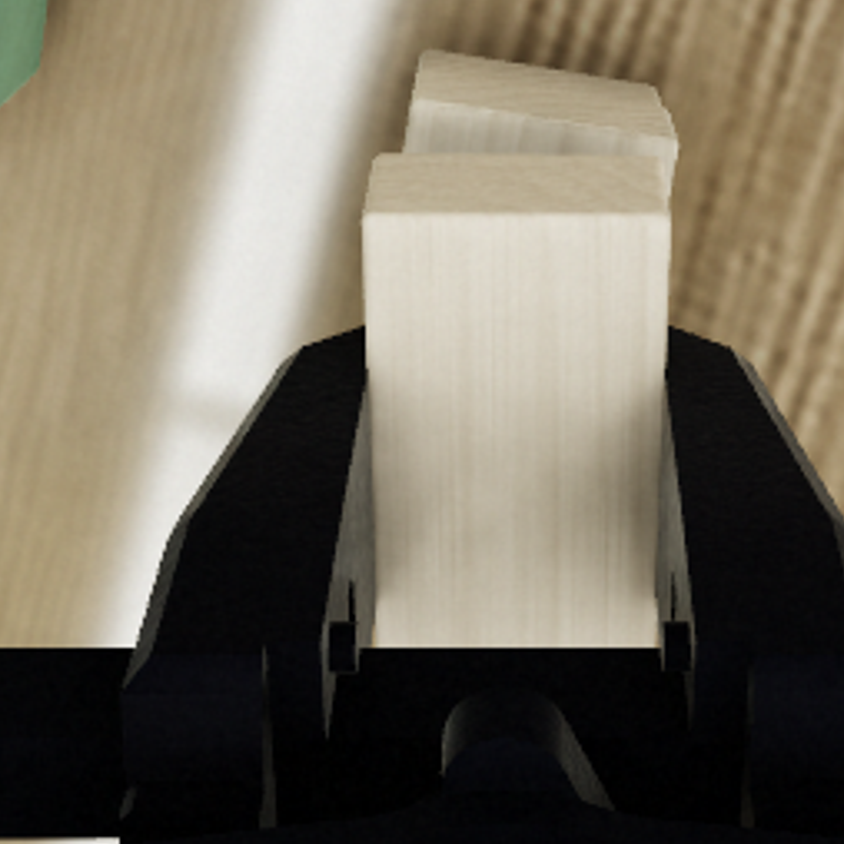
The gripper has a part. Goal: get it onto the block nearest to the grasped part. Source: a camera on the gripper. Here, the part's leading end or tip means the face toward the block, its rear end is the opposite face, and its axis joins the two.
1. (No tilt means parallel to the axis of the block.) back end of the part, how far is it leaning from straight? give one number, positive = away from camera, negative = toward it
+9°
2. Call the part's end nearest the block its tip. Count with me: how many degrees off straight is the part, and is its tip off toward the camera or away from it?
9 degrees, toward the camera.
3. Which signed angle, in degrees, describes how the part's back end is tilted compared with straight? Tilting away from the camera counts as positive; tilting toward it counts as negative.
+9°
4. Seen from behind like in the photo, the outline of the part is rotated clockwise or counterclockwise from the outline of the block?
counterclockwise
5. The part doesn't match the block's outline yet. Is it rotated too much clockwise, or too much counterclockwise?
It's rotated too much counterclockwise.
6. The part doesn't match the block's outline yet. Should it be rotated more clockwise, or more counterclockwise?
It should be rotated more clockwise.
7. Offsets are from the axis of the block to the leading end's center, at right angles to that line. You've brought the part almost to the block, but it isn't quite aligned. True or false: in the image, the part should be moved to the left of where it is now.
True
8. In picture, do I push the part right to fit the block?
No
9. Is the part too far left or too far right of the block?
right
